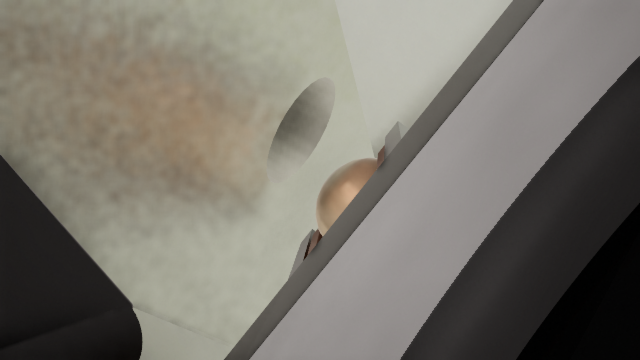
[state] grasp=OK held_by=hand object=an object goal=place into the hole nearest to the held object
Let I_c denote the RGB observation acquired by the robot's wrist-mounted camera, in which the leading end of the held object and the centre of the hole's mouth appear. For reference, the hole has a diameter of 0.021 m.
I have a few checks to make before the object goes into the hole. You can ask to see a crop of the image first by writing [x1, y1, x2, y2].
[140, 20, 440, 320]
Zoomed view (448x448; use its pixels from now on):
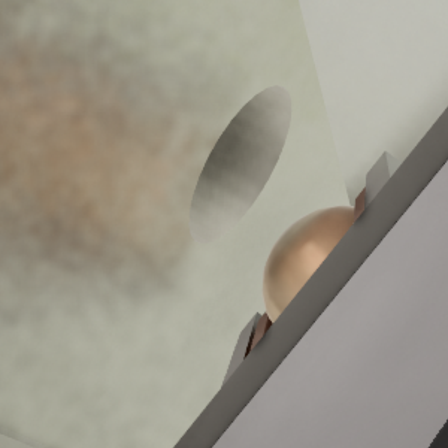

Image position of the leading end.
(287, 233)

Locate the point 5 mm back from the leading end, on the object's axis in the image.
(316, 260)

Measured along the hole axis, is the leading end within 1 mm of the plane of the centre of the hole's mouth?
no

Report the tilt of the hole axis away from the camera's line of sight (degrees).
69°

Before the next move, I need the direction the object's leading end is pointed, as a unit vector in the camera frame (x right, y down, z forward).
[-0.68, -0.66, 0.31]

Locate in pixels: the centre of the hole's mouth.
(242, 166)

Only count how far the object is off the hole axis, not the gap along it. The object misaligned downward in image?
Yes

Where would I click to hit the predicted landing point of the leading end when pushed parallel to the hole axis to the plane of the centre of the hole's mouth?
(240, 206)

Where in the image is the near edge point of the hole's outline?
(213, 147)

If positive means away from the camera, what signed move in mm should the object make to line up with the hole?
-6.2 mm

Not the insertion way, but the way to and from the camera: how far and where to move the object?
6.2 mm closer to the camera
